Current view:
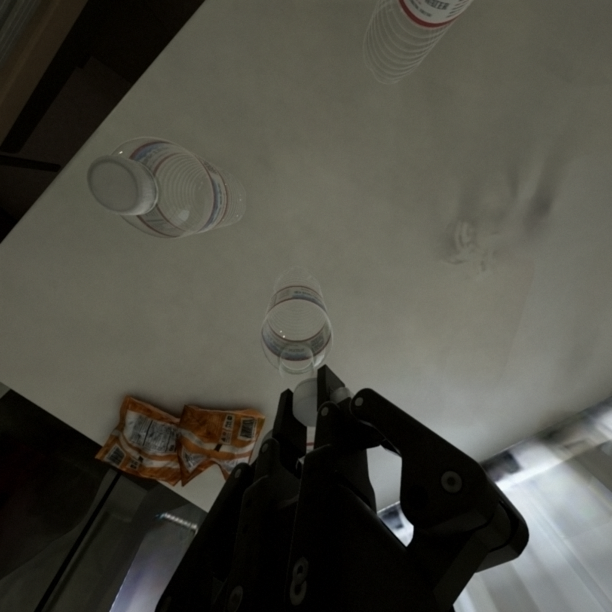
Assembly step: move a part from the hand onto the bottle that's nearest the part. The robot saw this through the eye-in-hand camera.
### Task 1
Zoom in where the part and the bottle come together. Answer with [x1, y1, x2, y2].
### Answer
[250, 310, 370, 430]
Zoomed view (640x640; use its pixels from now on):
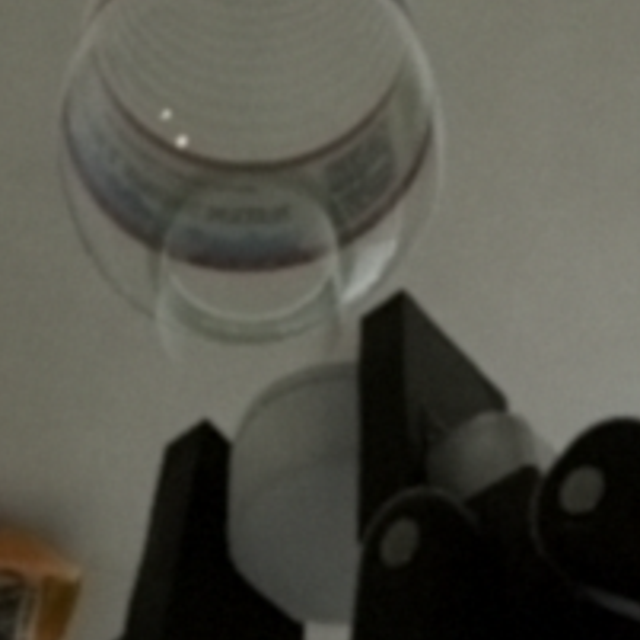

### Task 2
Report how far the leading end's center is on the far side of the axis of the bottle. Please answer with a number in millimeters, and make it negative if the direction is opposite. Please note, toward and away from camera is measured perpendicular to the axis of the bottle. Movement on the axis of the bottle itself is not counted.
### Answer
12.2

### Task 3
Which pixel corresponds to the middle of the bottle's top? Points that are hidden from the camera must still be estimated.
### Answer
(250, 258)

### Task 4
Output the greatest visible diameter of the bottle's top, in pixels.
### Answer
211 px

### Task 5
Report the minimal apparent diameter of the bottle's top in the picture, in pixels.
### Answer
181 px

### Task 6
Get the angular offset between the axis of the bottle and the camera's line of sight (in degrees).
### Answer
33°

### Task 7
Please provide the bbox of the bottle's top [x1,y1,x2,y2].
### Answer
[145, 165, 354, 346]

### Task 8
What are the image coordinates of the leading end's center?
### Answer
(343, 452)

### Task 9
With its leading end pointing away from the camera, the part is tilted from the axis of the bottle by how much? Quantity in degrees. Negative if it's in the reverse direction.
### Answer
-1

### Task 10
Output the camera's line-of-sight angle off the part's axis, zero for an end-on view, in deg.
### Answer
43°

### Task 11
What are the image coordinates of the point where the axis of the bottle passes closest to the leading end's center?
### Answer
(250, 376)

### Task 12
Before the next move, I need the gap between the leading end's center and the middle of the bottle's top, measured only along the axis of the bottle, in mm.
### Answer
25.6 mm

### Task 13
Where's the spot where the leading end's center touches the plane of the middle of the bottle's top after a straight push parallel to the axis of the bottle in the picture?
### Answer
(332, 327)

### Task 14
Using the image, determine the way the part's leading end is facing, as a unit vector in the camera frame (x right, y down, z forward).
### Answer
[0.01, -0.39, 0.92]
